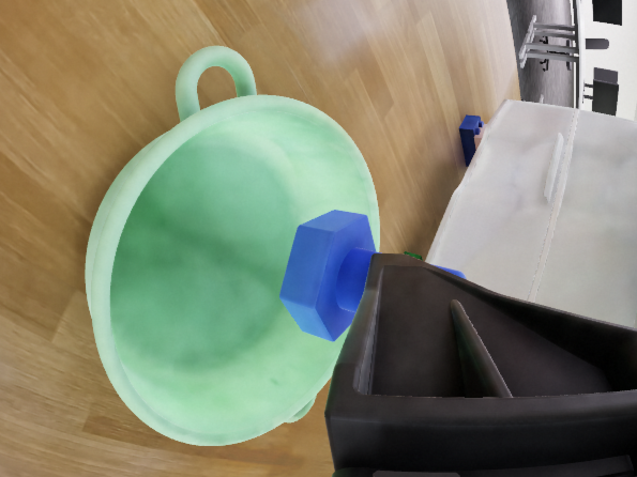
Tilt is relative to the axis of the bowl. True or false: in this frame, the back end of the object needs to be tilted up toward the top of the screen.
False
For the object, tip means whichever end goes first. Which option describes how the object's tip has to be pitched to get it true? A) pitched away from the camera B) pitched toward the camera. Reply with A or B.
A
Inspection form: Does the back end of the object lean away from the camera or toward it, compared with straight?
The back end leans 9° away from the camera.
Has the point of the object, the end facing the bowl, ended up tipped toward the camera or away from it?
Toward the camera
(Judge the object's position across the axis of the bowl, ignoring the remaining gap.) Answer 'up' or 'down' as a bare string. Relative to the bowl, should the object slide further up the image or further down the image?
down
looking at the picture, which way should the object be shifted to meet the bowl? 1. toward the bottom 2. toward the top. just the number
1
